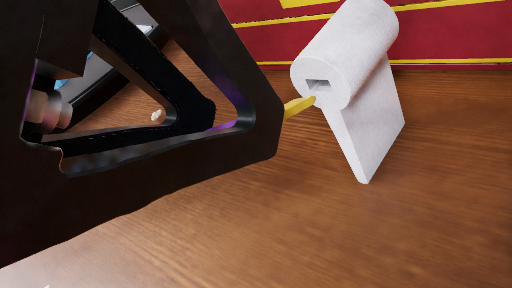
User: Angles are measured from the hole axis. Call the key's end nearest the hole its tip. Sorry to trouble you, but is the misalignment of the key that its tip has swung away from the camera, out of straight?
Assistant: Yes
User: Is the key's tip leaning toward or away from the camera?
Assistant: It's leaning away from the camera.
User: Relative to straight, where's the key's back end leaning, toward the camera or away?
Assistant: It's leaning toward the camera.
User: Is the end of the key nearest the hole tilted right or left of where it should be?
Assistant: right
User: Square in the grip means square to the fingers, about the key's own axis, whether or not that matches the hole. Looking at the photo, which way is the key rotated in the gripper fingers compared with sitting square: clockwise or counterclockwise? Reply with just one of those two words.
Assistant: counterclockwise
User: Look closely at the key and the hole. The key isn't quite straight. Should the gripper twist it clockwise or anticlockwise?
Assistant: clockwise
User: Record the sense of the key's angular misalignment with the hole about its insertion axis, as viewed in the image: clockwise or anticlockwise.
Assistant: anticlockwise
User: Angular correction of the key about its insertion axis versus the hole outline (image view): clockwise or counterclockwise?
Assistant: clockwise
